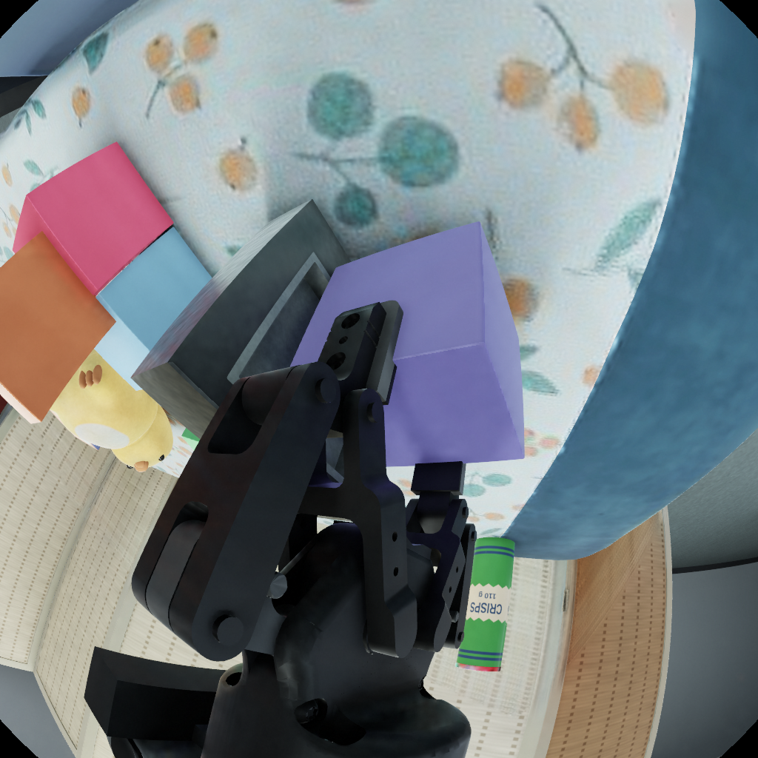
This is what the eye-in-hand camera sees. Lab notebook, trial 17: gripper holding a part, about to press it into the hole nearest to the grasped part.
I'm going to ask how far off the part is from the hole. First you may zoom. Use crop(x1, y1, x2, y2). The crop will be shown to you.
crop(160, 140, 590, 570)
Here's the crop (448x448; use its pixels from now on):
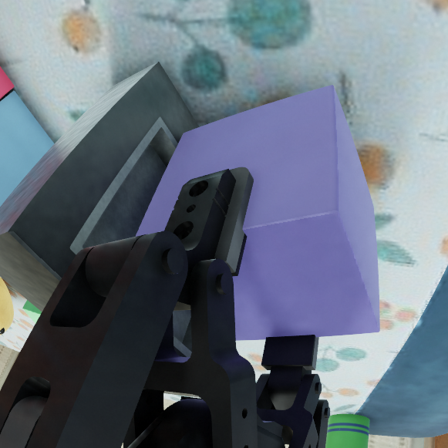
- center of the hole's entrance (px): (177, 240)
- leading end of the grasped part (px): (203, 237)
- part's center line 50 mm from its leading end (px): (310, 217)
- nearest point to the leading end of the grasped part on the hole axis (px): (181, 239)
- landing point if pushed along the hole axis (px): (199, 238)
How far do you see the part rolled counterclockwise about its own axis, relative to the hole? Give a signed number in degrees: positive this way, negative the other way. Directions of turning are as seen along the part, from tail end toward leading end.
4
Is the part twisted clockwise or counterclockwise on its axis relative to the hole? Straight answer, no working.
counterclockwise
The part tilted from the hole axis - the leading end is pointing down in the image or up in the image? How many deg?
down, 1 degree
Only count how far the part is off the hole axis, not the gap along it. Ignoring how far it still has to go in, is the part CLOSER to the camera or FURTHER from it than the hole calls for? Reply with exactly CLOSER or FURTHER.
FURTHER
